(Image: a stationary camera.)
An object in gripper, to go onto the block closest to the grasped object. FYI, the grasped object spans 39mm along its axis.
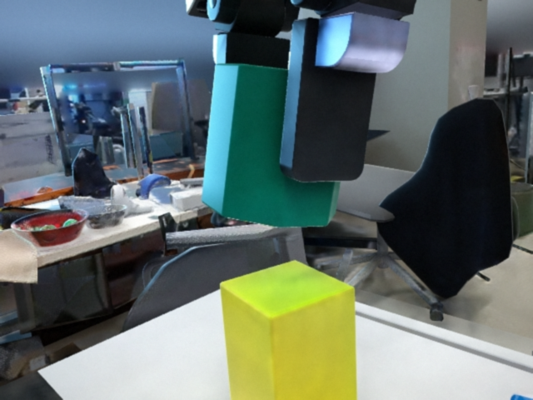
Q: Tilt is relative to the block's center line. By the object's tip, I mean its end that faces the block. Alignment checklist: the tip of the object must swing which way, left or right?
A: right
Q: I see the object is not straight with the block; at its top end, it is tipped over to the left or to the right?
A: It is tipped to the right.
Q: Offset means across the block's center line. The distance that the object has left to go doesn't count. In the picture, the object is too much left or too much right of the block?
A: Too much left
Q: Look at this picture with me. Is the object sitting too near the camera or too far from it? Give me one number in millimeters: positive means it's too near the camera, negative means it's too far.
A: -5.6 mm
